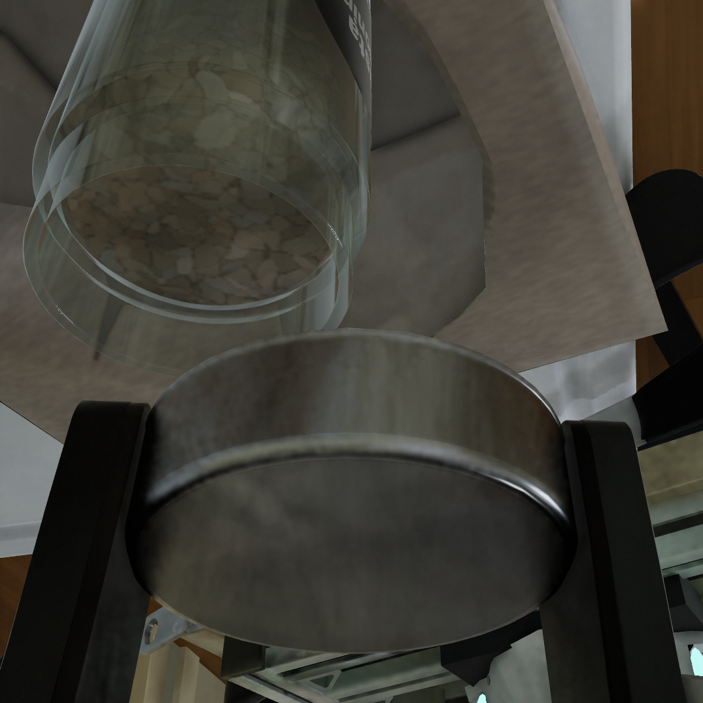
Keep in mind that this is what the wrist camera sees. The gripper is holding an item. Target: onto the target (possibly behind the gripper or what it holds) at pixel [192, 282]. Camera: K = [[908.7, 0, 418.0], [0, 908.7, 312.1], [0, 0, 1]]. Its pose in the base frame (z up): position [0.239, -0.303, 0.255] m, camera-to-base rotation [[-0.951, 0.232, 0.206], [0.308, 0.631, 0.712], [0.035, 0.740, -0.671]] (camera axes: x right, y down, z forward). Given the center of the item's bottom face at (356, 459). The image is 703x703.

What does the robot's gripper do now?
Shift the item 20.3 mm left and 0.8 mm to the near side. Then slide it straight on.
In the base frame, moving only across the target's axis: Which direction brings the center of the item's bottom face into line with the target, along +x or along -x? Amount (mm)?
17.5 mm +x
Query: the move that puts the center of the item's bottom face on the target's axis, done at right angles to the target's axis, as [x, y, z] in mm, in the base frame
[17.5, -10.4, 0.0]
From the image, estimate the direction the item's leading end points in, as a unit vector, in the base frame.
[-0.02, -0.01, -1.00]
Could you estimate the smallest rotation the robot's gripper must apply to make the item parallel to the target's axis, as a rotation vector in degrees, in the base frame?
[0, -1, 0]
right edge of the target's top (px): (353, 298)
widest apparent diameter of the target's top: 333 px
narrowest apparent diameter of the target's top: 222 px
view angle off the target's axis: 47°
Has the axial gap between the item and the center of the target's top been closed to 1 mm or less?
no
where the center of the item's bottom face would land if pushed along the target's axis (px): (358, 303)
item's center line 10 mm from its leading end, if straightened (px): (355, 544)
